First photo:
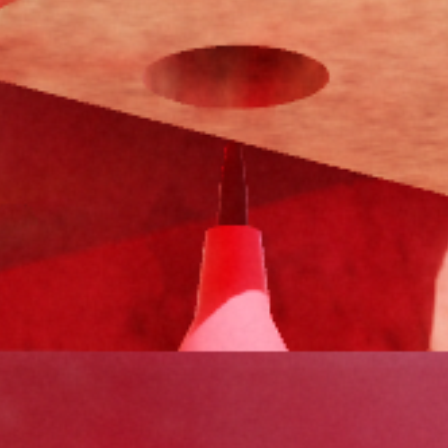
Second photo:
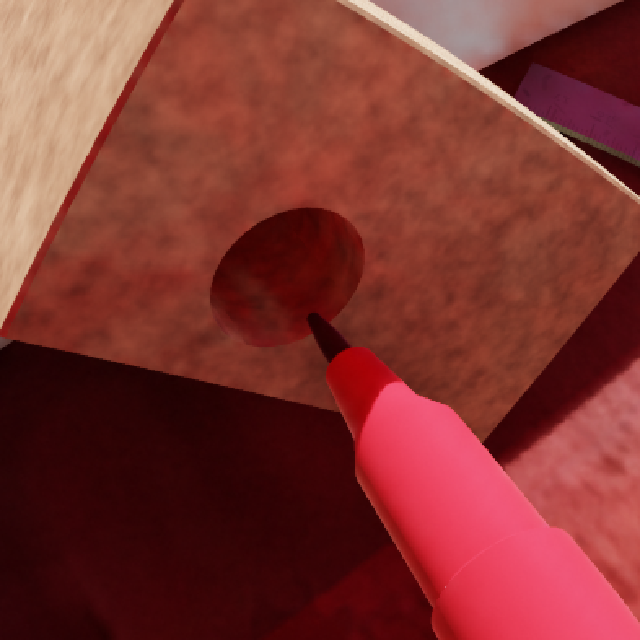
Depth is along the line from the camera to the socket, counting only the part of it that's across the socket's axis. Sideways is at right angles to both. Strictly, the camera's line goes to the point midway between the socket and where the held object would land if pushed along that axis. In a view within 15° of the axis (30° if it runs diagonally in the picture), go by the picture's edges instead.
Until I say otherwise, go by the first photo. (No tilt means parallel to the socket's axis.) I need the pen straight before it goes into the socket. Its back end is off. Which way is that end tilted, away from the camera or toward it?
Toward the camera.
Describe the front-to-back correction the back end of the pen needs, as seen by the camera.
Leaning away from the camera
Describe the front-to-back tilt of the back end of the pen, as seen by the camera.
Leaning toward the camera
